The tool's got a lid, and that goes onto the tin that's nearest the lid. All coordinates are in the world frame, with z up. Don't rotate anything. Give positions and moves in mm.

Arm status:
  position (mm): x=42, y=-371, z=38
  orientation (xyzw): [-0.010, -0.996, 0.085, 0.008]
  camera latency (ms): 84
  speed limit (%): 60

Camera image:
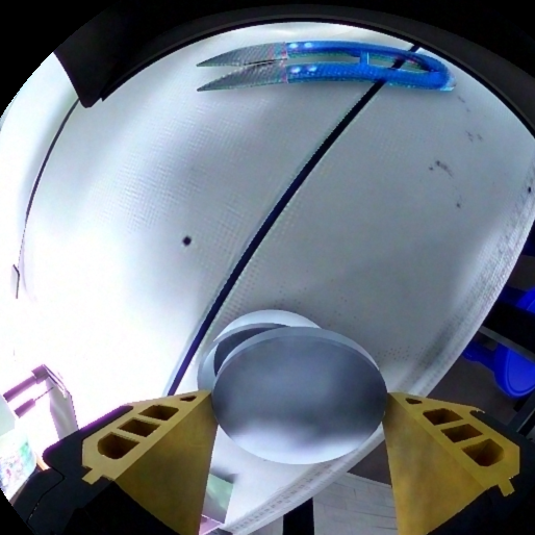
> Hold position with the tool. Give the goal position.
x=42, y=-371, z=38
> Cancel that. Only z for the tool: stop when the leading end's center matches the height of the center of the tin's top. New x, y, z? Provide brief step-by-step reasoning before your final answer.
Now at x=42, y=-371, z=38
Move by x=0, y=0, z=-5
x: 42 + 0 = 42
y: -371 + 0 = -371
z: 38 - 5 = 33
Answer: x=42, y=-371, z=33
